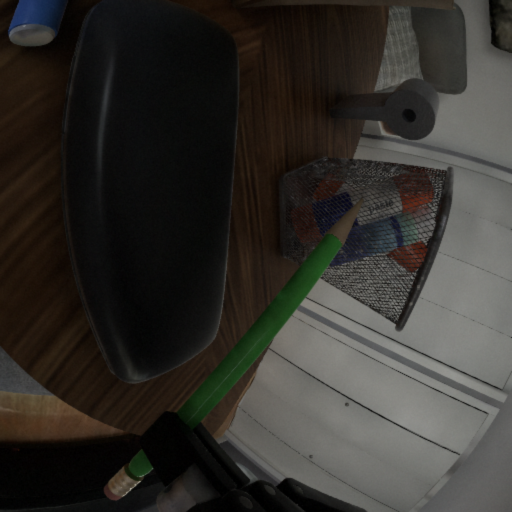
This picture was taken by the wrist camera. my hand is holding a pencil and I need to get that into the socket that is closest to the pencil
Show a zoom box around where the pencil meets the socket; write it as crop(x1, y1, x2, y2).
crop(280, 60, 470, 250)
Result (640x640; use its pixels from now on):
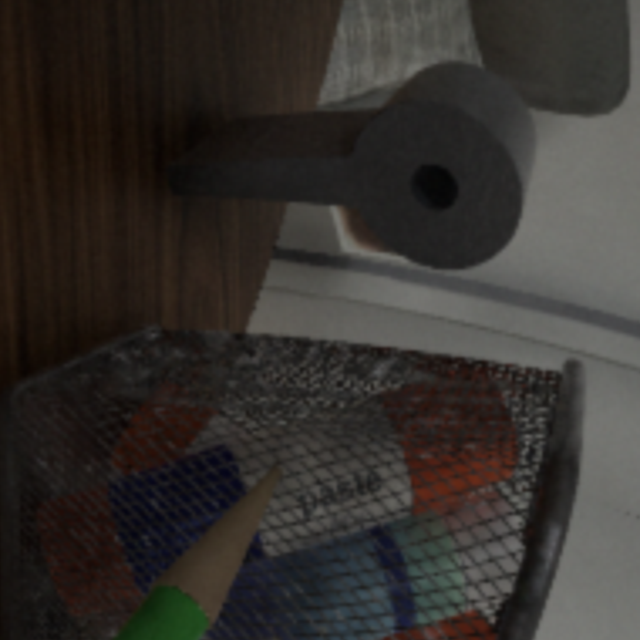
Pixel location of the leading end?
[277, 469]
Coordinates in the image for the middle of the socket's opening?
[434, 187]
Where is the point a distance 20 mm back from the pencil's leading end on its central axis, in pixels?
[202, 577]
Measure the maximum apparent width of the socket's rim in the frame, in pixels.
51
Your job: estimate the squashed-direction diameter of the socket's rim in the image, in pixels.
43
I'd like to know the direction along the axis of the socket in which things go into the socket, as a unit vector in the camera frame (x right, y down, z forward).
[0.60, -0.69, 0.41]
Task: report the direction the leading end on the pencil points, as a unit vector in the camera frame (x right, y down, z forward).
[0.63, -0.75, 0.20]
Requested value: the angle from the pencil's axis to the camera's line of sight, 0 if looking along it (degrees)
54
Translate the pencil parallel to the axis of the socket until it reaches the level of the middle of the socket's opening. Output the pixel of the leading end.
[436, 199]
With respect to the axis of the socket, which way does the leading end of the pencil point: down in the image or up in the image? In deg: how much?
12 degrees up
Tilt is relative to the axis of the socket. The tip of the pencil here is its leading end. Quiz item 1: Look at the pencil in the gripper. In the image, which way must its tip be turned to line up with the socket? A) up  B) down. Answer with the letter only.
B
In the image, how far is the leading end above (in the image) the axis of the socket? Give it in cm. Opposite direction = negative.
-0.25
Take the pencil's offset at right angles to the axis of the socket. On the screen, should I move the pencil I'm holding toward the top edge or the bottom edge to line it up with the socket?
top
